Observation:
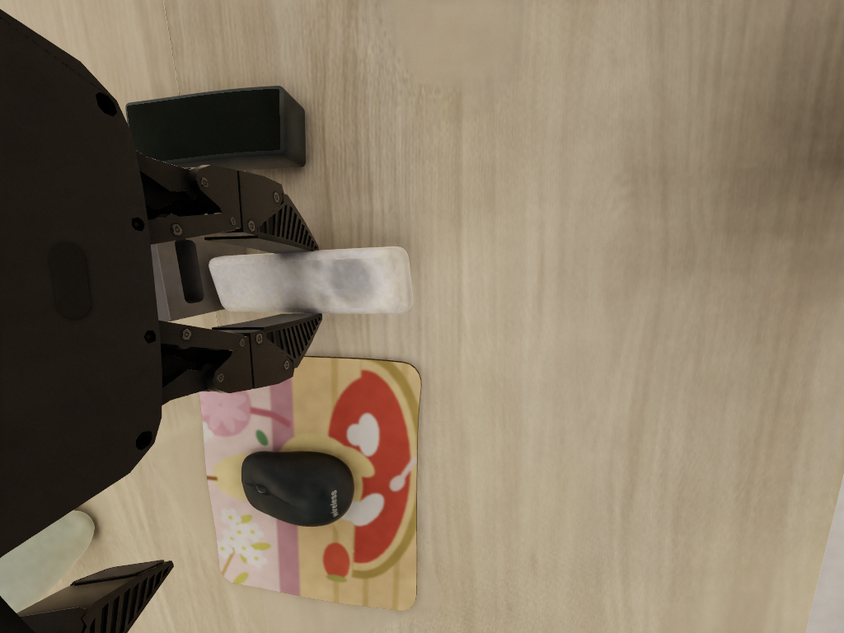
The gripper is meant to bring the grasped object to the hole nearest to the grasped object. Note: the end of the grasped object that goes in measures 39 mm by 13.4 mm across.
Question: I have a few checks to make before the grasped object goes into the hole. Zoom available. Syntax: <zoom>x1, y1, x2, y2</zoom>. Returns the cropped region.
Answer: <zoom>110, 150, 410, 450</zoom>
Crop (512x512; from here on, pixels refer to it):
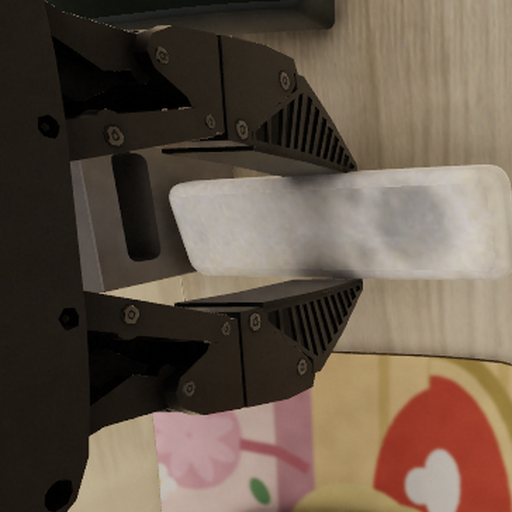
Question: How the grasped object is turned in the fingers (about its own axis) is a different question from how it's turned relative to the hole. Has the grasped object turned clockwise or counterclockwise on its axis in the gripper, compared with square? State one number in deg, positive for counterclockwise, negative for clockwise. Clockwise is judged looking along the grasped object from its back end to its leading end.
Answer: 15
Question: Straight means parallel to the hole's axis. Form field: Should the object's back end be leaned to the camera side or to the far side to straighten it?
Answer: The back end should be leaned 12° to the far side.
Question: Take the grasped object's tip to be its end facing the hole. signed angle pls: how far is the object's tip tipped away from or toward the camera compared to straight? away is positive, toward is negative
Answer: +12°
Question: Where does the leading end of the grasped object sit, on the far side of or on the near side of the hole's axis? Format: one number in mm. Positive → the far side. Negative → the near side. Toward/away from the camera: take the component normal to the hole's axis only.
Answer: 20
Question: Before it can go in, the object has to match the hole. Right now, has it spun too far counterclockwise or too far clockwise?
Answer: counterclockwise
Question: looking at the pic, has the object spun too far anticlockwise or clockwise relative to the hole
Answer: anticlockwise
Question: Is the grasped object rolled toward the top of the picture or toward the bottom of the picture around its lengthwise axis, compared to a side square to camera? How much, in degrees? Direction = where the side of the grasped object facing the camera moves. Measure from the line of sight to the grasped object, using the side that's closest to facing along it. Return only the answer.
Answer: down, 14 degrees
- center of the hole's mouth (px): (137, 207)
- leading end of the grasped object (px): (189, 228)
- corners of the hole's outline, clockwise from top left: (109, 151), (145, 153), (162, 257), (129, 263)
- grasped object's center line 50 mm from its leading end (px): (283, 226)
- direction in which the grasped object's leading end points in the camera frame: [-0.95, -0.02, 0.32]
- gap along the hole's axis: 4 mm
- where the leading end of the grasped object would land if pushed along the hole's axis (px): (180, 228)
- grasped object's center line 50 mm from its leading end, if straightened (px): (300, 225)
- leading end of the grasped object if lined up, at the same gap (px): (147, 207)
